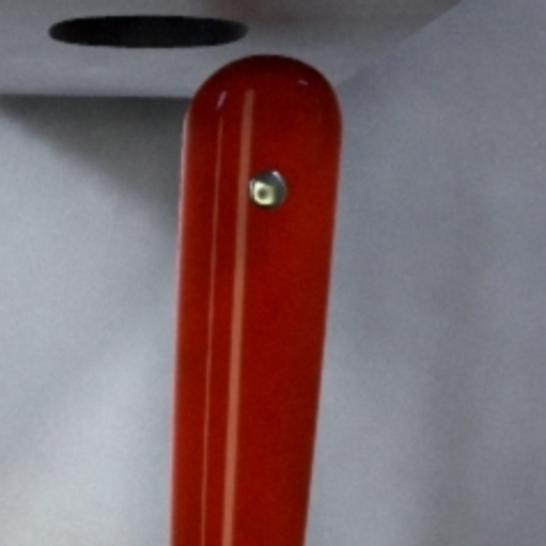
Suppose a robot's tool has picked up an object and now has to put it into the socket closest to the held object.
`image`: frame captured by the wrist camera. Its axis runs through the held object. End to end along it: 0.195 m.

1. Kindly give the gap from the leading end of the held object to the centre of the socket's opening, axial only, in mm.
3.4
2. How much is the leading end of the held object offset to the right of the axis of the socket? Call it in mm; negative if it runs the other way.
14.7
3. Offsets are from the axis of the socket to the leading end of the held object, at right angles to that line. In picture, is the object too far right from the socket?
Yes
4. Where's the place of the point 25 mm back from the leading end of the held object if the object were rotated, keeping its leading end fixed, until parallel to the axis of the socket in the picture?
(256,262)
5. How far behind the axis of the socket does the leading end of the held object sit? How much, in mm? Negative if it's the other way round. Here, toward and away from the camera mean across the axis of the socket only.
-2.3
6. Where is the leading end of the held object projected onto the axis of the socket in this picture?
(146,60)
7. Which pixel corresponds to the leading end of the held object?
(266,55)
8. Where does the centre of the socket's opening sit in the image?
(147,32)
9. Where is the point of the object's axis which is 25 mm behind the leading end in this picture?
(253,262)
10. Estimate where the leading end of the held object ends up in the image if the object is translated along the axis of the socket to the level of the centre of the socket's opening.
(268,27)
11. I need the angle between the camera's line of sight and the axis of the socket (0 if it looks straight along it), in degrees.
78
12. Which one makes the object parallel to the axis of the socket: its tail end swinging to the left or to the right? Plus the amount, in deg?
1° right
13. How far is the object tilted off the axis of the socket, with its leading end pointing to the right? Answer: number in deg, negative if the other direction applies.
1
